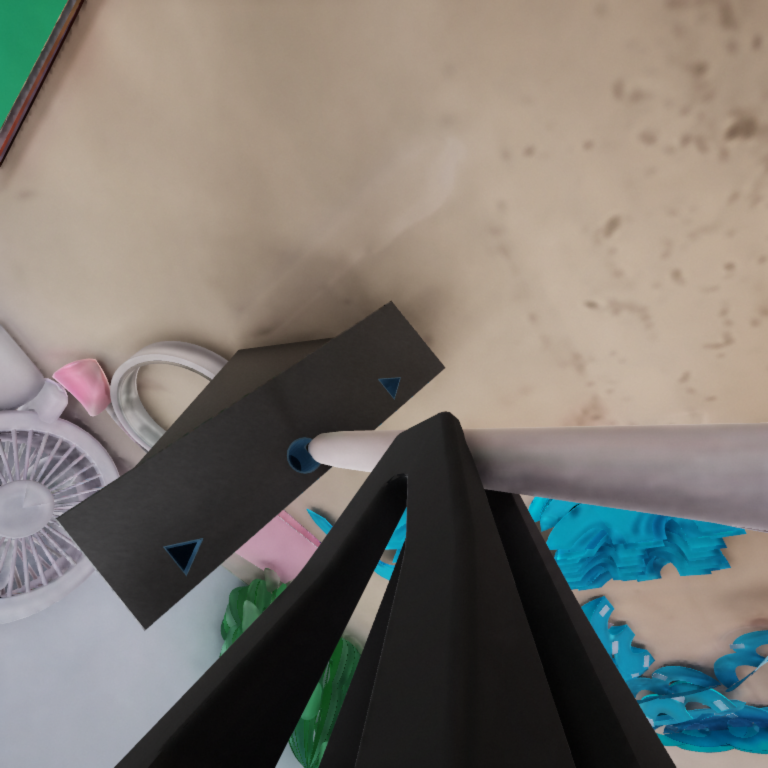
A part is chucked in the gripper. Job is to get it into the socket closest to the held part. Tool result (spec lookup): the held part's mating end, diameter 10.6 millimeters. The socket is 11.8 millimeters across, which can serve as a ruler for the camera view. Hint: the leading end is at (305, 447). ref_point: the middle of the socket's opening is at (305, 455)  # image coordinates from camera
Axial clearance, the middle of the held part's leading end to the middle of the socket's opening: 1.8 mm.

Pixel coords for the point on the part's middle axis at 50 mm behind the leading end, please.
(377, 451)
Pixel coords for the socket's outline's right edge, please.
(321, 456)
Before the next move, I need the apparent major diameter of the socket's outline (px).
33 px
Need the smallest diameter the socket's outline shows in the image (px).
32 px
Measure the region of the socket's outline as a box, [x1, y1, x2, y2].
[288, 439, 321, 471]
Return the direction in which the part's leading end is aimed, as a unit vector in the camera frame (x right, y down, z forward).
[-0.52, 0.10, 0.85]
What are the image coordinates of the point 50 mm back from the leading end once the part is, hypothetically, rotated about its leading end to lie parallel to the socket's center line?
(357, 404)
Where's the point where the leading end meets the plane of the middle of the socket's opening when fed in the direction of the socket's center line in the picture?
(304, 448)
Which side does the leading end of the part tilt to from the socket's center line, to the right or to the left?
Left
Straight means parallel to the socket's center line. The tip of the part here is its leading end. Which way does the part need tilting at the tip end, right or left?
Right
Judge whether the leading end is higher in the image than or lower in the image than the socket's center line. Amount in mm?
Higher, 2.5 mm
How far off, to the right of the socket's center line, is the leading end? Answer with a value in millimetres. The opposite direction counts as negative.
-0.5
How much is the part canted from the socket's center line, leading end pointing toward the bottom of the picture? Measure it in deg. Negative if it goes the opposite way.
-13
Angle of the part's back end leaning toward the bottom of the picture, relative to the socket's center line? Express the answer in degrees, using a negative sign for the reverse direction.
13
